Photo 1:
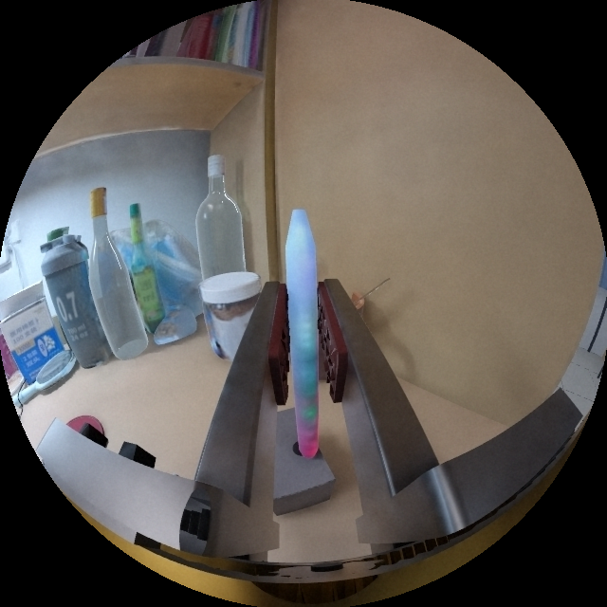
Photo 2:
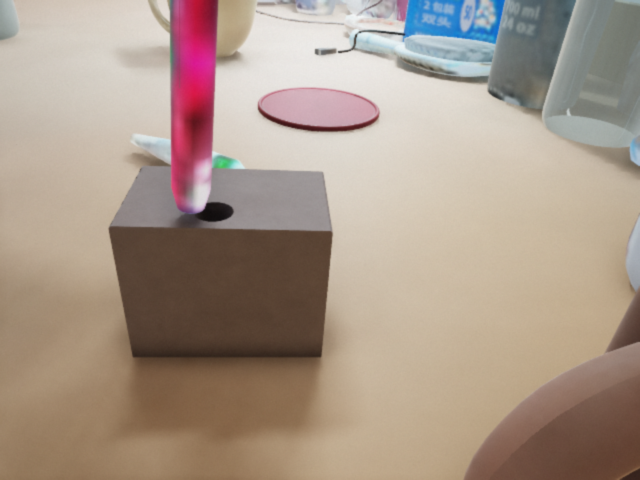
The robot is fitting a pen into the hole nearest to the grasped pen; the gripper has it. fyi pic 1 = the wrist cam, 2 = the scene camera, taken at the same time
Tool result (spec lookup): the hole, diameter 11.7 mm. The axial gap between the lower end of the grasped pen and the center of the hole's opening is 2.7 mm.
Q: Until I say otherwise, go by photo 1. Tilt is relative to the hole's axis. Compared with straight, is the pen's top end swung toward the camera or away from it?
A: The top end is swung away from the camera.
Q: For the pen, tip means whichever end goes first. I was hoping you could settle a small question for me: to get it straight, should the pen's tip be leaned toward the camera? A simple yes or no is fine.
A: No
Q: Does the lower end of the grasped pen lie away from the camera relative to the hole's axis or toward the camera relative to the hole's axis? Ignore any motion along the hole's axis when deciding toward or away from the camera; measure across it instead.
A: toward
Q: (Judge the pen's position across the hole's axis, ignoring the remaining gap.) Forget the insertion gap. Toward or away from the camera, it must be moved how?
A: Away from the camera
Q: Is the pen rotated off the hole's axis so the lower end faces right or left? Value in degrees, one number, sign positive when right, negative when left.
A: +1
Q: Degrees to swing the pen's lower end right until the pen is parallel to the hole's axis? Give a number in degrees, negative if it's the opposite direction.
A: -1
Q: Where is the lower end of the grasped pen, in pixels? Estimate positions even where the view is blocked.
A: [308, 453]
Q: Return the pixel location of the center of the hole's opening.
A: [302, 448]
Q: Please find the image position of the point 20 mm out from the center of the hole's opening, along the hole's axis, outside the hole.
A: [301, 431]
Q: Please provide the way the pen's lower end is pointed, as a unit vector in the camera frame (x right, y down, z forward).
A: [0.04, 0.95, 0.30]
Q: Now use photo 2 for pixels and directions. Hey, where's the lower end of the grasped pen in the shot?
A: [191, 206]
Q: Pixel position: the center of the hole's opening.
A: [213, 211]
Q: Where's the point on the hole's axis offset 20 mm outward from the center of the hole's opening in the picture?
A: [210, 149]
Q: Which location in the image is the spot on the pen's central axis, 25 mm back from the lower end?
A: [192, 125]
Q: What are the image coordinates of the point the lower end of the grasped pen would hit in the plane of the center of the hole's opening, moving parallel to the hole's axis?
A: [191, 214]
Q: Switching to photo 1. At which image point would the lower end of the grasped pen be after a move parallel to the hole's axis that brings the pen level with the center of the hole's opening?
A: [308, 454]
